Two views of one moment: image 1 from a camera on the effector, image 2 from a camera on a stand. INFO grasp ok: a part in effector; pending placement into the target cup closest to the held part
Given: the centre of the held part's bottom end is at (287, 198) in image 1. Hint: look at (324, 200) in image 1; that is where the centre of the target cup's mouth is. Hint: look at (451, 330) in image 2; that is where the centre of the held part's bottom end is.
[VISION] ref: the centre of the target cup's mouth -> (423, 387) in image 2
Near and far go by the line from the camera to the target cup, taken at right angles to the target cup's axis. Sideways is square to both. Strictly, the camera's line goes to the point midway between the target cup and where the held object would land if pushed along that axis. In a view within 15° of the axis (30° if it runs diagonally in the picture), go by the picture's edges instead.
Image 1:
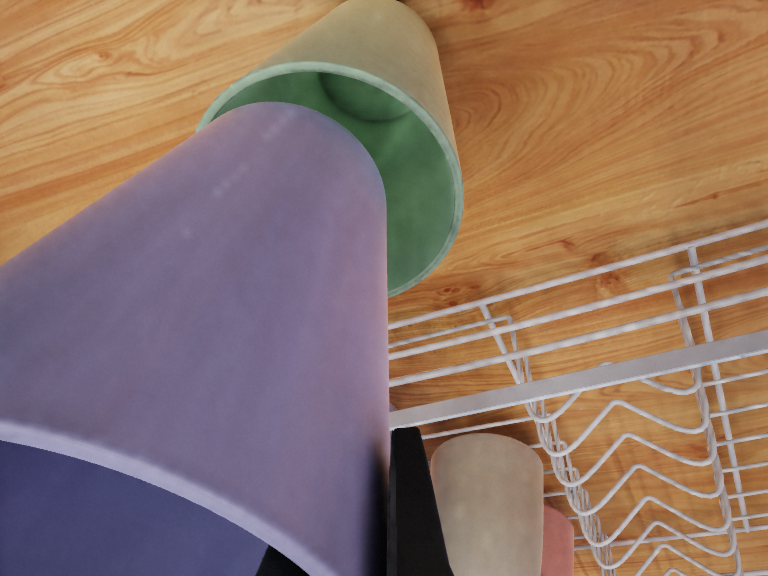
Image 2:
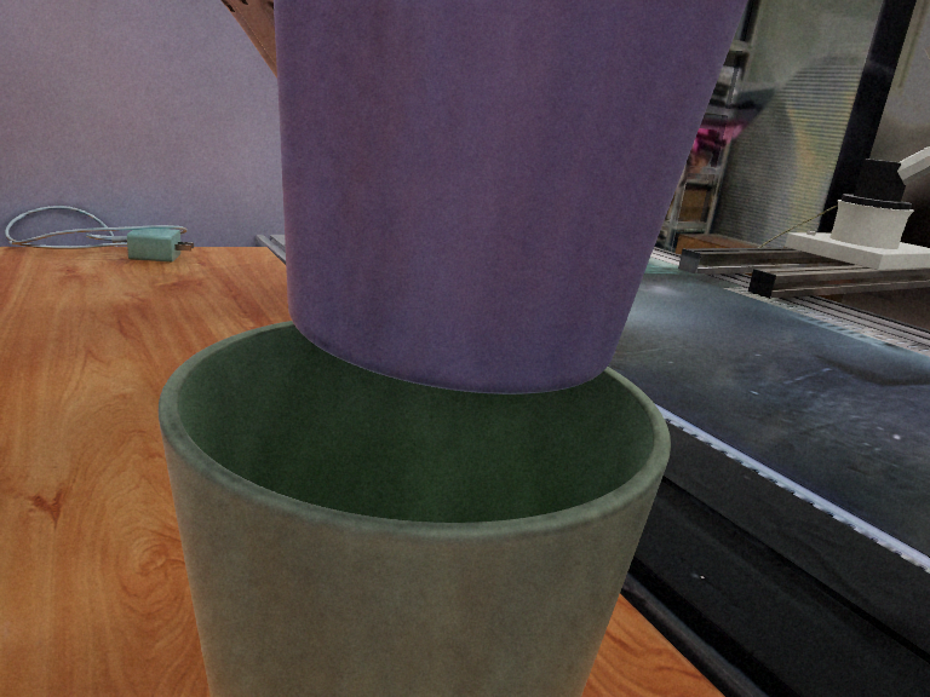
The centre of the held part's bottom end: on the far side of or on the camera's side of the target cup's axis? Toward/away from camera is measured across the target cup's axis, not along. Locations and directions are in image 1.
Camera's side

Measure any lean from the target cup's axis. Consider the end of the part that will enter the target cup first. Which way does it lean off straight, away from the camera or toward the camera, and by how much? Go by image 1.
Away from the camera, 3°
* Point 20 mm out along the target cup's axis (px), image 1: (311, 235)
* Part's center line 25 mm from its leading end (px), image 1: (266, 240)
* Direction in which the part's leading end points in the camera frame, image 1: [0.10, -0.58, 0.81]
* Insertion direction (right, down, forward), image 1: [0.11, -0.62, 0.77]
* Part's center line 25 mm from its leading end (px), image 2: (472, 200)
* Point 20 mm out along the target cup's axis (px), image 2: (433, 280)
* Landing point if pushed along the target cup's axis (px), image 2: (447, 369)
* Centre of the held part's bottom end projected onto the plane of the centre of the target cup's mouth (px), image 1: (293, 185)
